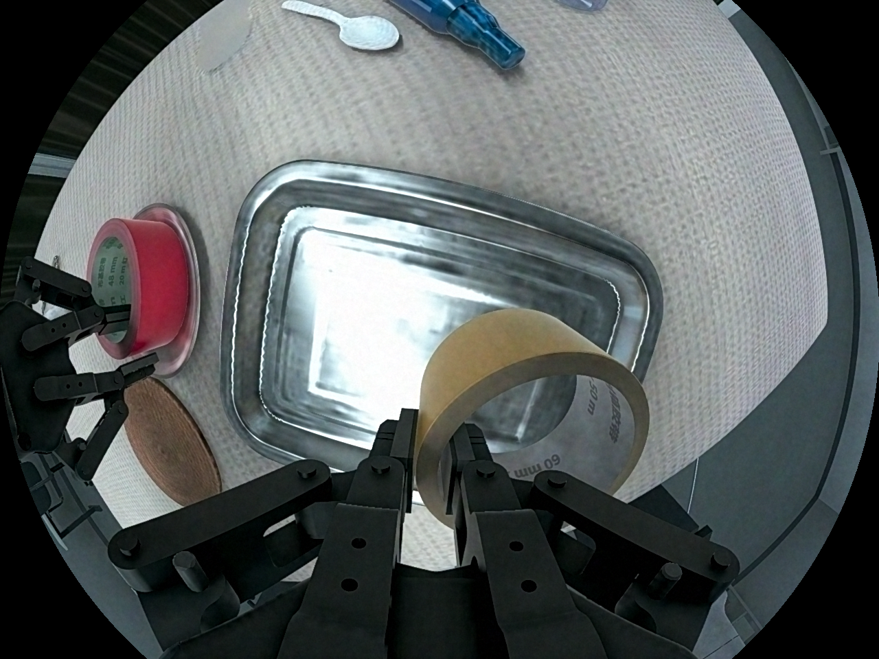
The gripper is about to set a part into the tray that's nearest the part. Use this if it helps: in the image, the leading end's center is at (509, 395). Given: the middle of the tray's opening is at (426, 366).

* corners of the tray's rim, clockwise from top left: (262, 176), (658, 275), (567, 510), (234, 430)
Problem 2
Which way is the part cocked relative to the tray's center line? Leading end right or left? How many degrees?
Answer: left, 1°
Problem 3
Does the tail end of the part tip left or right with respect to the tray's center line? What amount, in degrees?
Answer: right, 1°
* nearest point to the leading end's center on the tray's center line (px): (426, 370)
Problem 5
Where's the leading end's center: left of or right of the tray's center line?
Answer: right
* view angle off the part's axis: 33°
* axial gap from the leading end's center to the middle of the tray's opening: 6.9 mm
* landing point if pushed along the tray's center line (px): (507, 390)
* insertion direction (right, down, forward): [0.02, -0.17, 0.98]
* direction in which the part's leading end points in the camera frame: [-0.03, -0.29, 0.96]
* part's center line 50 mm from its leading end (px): (539, 458)
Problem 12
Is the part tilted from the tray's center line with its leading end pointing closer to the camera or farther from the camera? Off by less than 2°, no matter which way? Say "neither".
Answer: closer
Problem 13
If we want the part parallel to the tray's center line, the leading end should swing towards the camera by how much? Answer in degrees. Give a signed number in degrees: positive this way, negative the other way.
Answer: -7
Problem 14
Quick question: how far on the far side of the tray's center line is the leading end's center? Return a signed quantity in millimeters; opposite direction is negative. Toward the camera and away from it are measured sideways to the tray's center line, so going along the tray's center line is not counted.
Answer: 22.5
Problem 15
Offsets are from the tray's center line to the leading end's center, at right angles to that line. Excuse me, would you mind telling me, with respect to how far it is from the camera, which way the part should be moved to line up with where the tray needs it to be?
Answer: Nearer the camera
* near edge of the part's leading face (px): (496, 310)
